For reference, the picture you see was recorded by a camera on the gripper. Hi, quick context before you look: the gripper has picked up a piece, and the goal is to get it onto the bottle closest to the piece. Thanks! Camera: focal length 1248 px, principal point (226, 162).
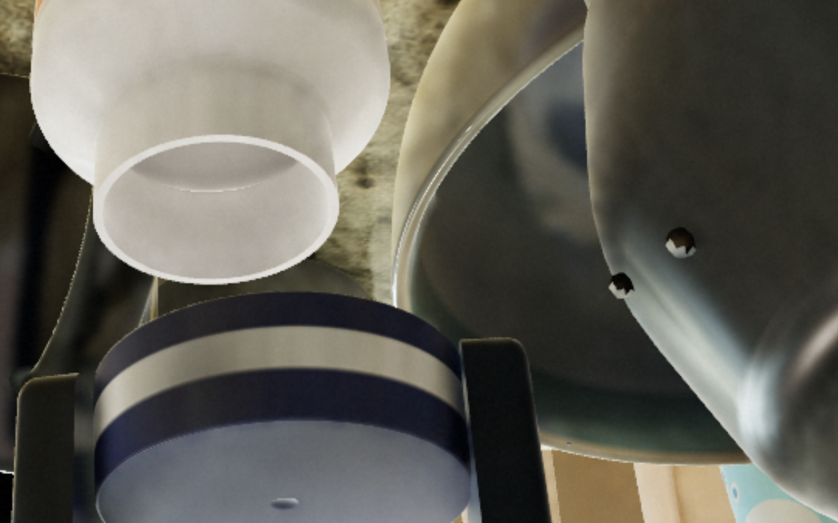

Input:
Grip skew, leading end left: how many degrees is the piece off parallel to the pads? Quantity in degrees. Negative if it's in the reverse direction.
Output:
1
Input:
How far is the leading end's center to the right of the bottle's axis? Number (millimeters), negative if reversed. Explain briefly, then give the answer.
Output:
Leading end at (278, 386), bottle at (216, 215)
Gap along the axis ≈ 29.4 mm
Pushed straight on, it lands at (262, 176)
Its miss has a component of 48.3 px right
Scale that way ≈ 7.92 px/mm
Offset = 48.3 / 7.92 = 6.1 mm
Answer: 6.1
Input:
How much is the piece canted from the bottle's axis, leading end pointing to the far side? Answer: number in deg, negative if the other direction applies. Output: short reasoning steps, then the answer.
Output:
If it were straight, the piece would be seen about 61° from end-on
It's seen about 62° from end-on
Its back end leans 62 - 61 = 1° to the far side, so its leading end points to the near side
Answer: -1
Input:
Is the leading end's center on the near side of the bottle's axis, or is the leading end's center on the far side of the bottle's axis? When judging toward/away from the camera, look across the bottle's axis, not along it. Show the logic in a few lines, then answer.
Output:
Leading end at (278, 386), bottle at (216, 215)
Gap along the axis ≈ 29.4 mm
Pushed straight on, it lands at (262, 176)
Its miss has a component of 35.5 px to the near side
Scale that way ≈ 4.85 px/mm
Offset = 35.5 / 4.85 = 7.3 mm
Answer: near side
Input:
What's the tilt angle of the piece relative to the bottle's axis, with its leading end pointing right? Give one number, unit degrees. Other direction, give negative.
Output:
1
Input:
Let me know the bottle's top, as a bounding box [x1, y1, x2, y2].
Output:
[91, 134, 339, 284]
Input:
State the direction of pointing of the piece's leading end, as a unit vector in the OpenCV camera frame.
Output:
[-0.03, -0.79, 0.61]
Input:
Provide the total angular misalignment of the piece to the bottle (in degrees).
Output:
2°
